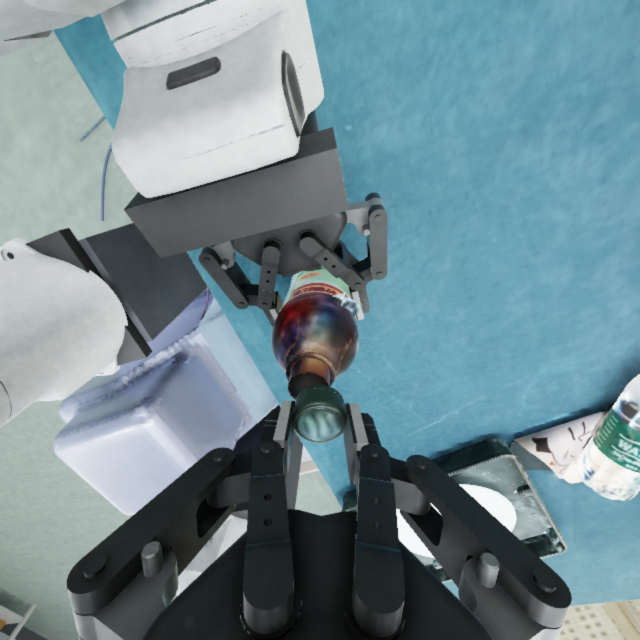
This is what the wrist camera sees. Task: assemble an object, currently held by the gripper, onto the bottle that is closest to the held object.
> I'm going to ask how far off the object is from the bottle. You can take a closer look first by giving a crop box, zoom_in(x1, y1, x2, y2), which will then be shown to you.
zoom_in(260, 330, 390, 460)
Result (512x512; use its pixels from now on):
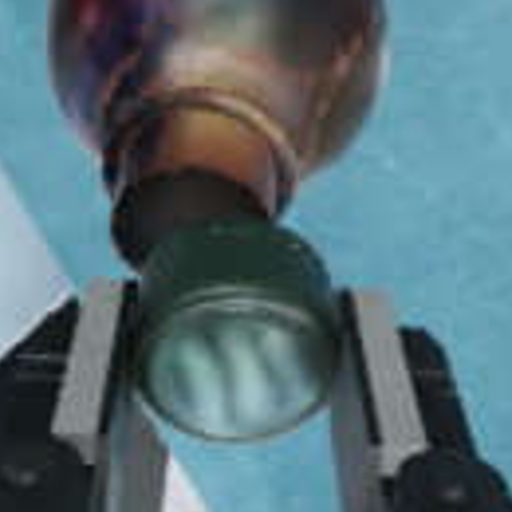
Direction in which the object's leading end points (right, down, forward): [0.00, -0.45, 0.89]
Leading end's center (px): (235,294)
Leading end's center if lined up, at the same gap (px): (184,280)
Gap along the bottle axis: 11.1 mm
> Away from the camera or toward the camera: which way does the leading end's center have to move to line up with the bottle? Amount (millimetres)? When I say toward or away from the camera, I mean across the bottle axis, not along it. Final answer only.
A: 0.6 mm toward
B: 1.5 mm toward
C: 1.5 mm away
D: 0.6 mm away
B
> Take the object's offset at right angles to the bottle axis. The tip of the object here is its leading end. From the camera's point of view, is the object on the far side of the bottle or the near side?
The far side
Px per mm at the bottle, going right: 6.5
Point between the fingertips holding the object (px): (234,367)
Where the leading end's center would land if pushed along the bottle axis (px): (240,243)
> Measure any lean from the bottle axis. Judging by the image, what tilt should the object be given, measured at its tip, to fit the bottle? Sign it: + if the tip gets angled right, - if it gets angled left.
3°
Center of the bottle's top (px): (191,230)
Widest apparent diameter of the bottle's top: 164 px
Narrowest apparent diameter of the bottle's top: 128 px
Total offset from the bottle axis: 7.8 mm
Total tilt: 3°
